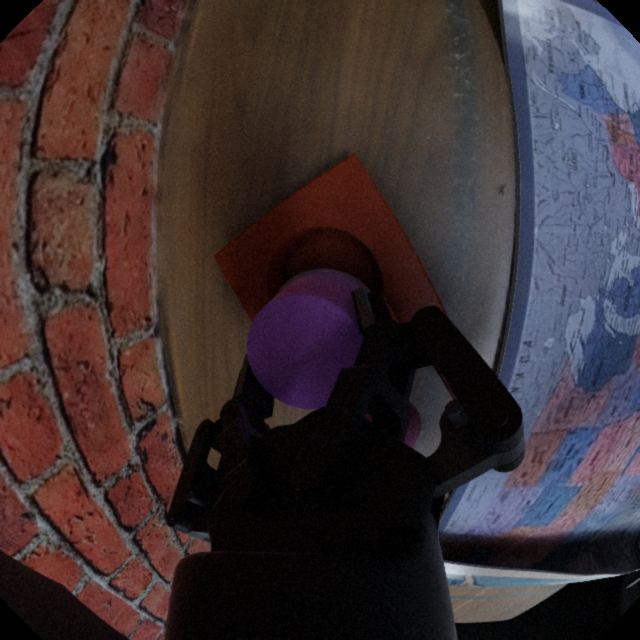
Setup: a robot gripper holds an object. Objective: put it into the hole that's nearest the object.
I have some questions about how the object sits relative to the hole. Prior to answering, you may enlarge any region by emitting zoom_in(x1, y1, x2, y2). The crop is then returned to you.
zoom_in(240, 150, 540, 450)
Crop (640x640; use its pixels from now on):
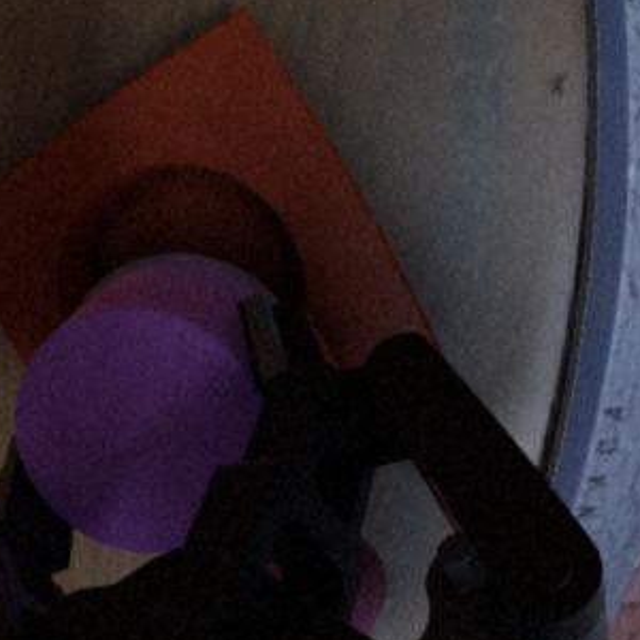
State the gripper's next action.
Swing the object's tail end 4.2° left and 4.4° down in the image, pivoting on its leading end. Move the object 3.4 mm left and 24.6 mm up in the image. Then guide it straight in.
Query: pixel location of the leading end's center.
x=180, y=378
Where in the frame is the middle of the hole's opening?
x=175, y=294
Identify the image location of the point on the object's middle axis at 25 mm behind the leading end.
x=161, y=403
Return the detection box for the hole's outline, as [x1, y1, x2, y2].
[58, 163, 306, 415]
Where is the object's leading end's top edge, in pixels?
x=183, y=252
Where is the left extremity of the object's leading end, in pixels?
x=63, y=368
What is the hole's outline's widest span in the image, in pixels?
258
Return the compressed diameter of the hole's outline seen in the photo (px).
241
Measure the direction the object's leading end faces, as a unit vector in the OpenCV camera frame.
[0.21, -0.24, 0.95]
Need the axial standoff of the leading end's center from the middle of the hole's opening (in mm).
5.3
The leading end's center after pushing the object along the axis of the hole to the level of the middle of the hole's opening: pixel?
x=185, y=372
